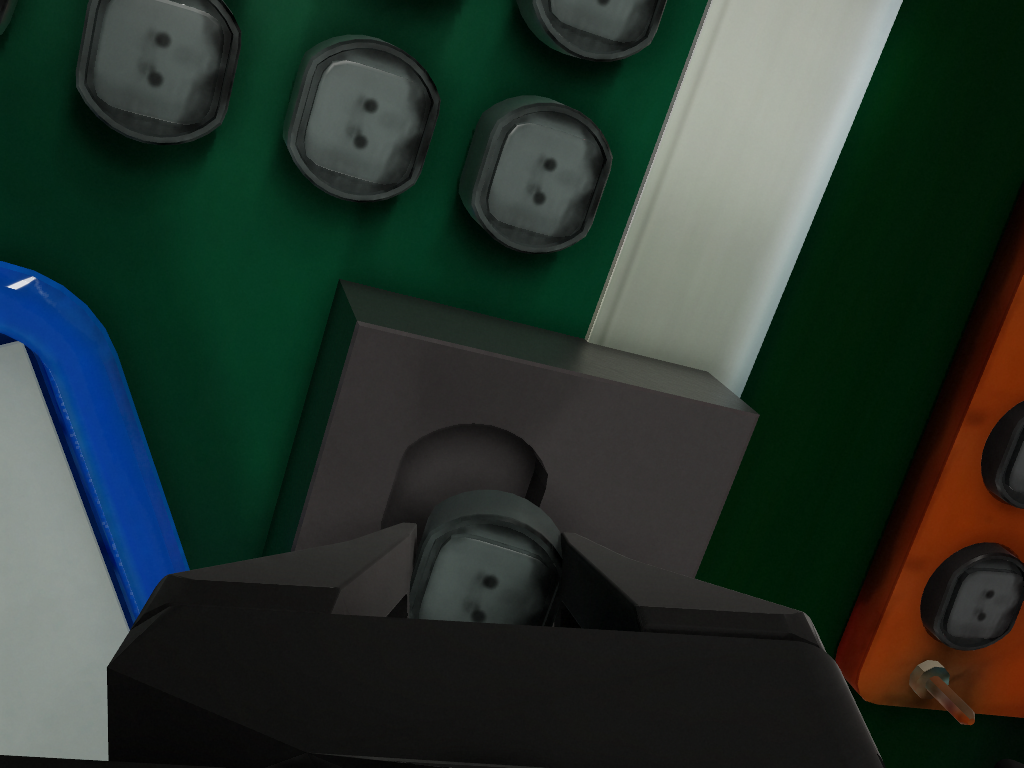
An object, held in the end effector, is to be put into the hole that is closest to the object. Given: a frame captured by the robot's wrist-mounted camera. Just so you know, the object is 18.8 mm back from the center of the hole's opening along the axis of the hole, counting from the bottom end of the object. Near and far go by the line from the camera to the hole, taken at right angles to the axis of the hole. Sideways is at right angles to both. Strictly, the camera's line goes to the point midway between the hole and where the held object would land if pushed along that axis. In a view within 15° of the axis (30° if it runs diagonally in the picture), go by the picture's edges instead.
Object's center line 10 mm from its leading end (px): [485, 589]

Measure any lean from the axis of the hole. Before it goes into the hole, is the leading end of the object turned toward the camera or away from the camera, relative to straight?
away

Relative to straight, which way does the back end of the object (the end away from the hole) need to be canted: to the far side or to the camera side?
Far side
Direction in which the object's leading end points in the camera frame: [0.01, -0.26, 0.97]
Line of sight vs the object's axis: 24 degrees
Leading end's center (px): [486, 563]

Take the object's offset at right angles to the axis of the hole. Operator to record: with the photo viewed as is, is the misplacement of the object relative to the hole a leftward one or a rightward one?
Leftward

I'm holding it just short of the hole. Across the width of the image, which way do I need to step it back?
To the right.
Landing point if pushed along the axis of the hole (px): [463, 514]
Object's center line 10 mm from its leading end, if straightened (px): [500, 593]
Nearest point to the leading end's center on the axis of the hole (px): [488, 553]

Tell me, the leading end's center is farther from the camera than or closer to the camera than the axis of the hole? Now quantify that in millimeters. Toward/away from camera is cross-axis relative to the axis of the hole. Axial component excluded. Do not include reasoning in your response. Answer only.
Farther, 2 mm

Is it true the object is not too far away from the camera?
No
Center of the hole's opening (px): [464, 504]

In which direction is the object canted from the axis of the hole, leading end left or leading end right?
Right
